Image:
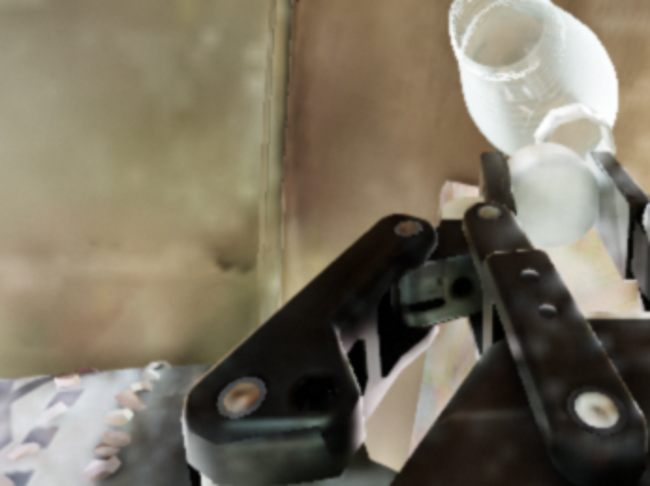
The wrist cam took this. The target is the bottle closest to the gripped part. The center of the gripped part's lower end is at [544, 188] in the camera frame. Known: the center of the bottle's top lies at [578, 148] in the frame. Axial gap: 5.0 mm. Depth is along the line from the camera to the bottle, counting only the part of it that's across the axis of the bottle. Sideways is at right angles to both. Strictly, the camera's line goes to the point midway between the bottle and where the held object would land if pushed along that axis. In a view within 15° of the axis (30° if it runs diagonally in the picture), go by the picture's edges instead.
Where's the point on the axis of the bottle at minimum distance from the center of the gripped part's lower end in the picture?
[582, 156]
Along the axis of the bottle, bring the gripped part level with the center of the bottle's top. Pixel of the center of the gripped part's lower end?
[540, 179]
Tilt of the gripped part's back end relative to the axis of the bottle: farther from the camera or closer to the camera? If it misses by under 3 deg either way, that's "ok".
closer
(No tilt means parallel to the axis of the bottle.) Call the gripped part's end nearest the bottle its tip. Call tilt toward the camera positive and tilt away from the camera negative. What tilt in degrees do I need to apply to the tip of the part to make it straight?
+9°
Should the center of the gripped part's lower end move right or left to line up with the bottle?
right
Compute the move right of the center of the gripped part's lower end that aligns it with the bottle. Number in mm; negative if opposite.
15
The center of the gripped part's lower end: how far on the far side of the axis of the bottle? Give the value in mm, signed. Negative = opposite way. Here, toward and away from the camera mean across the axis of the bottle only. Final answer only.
4
